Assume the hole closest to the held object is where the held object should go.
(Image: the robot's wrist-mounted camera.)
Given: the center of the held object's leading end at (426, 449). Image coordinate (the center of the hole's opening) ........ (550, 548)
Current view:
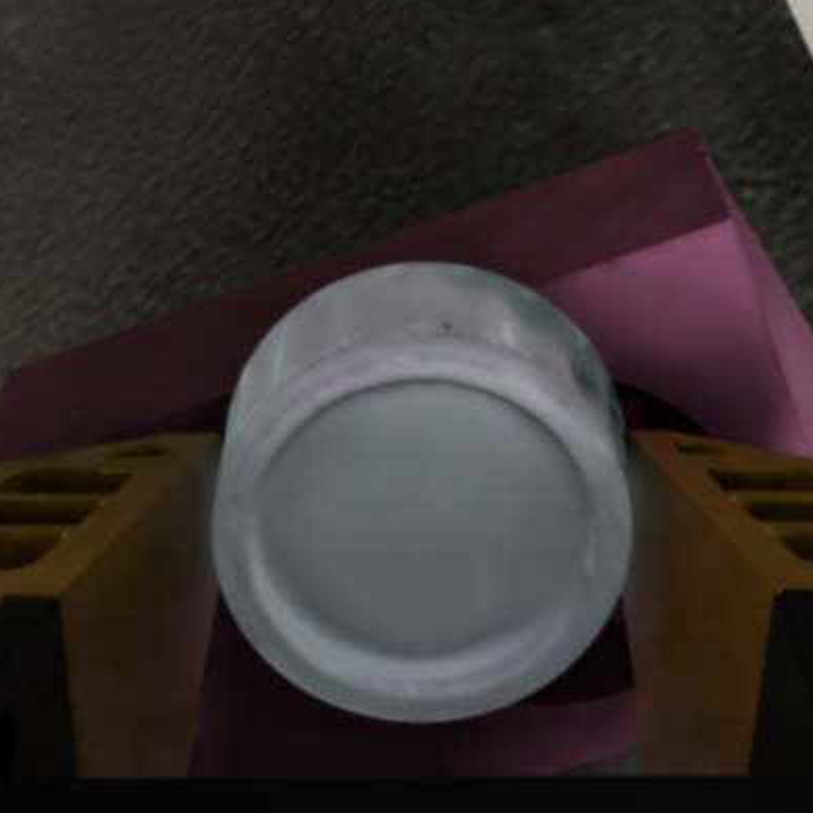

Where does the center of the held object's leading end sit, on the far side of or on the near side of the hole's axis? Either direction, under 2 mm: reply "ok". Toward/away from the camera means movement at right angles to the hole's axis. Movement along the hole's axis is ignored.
near side

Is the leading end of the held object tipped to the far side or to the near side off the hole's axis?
far side

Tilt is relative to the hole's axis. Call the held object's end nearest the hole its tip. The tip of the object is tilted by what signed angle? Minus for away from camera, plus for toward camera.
-8°

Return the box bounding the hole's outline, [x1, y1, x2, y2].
[352, 375, 748, 704]

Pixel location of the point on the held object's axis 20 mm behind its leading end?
(423, 530)

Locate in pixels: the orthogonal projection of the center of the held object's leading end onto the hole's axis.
(554, 582)

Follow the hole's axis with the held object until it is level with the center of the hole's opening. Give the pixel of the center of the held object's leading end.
(427, 419)

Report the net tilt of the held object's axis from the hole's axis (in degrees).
8 deg
